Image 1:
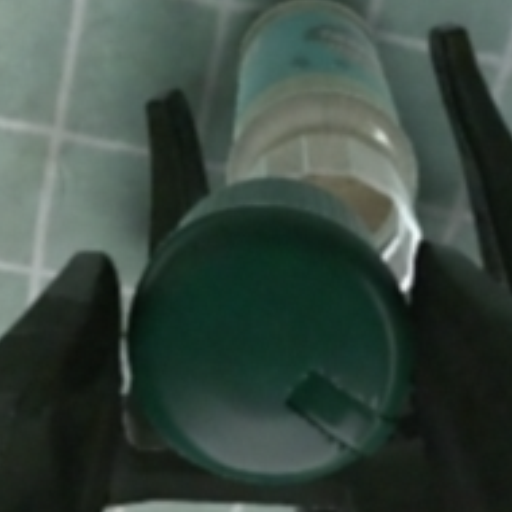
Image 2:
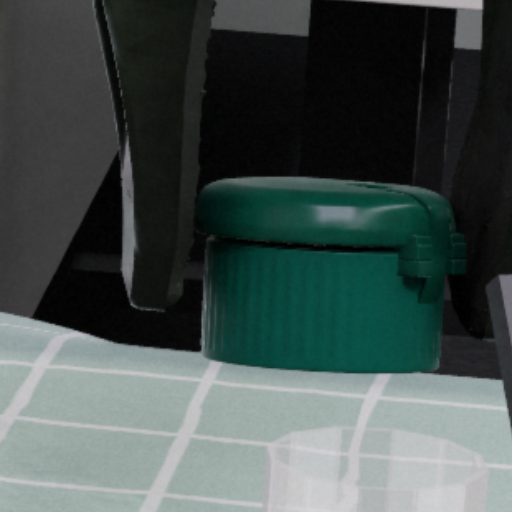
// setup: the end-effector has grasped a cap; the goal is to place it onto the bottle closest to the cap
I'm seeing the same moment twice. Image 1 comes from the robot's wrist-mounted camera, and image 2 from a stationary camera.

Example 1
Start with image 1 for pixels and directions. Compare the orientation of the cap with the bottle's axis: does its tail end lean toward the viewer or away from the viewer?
toward
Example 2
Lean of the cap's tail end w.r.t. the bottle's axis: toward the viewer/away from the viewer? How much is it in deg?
toward, 10°
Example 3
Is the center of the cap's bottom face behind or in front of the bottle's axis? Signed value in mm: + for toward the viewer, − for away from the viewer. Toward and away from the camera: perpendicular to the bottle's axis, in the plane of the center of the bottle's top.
+3.0
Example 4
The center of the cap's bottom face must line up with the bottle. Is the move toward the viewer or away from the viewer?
away
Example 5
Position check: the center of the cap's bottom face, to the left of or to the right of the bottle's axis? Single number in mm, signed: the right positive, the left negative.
-8.5
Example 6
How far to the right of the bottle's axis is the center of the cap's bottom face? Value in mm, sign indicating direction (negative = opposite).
-8.5
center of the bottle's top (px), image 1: (325, 252)
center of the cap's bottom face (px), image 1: (272, 282)
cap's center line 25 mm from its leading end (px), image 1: (272, 366)
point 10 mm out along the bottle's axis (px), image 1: (328, 287)
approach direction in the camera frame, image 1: [0.03, -0.33, 0.95]
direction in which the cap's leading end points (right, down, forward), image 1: [0.03, -0.15, 0.99]
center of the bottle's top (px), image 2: (376, 457)
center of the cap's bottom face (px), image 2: (319, 362)
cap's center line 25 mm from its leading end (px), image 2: (328, 183)
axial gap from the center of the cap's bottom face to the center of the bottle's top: 12.8 mm
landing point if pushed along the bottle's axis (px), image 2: (313, 450)
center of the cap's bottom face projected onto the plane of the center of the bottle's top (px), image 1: (273, 238)
